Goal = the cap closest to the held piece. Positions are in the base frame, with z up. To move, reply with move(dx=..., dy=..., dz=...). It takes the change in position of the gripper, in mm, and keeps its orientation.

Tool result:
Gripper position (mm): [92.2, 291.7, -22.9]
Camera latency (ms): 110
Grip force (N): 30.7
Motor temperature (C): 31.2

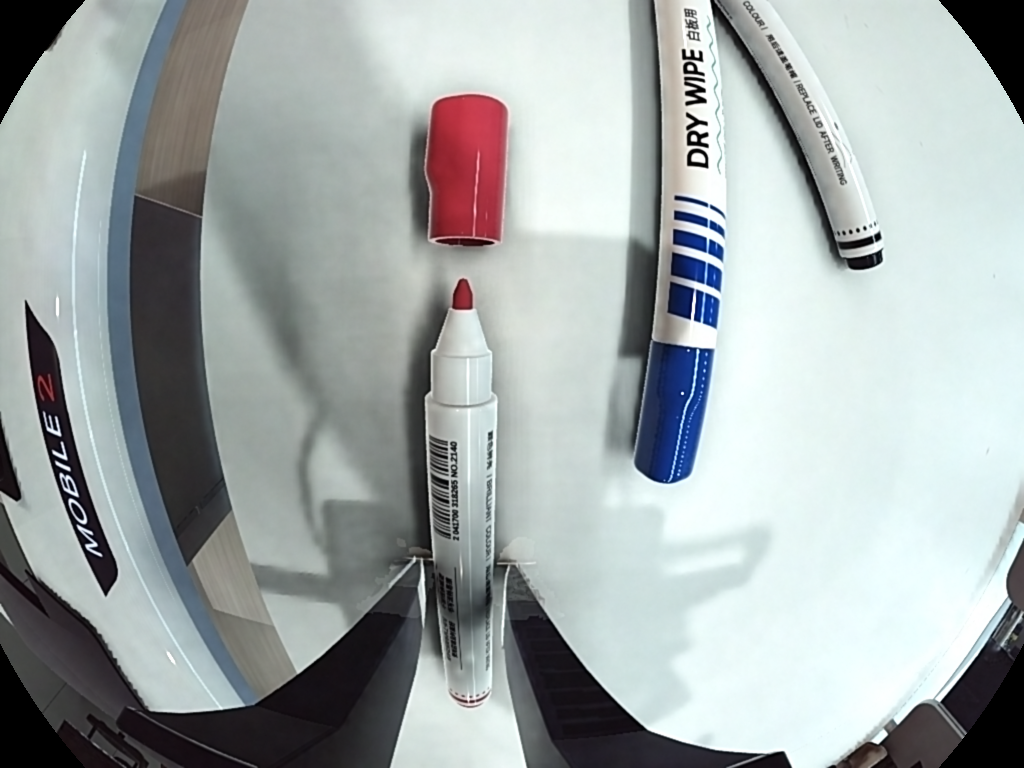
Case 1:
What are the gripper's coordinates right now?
[92.2, 291.7, -22.9]
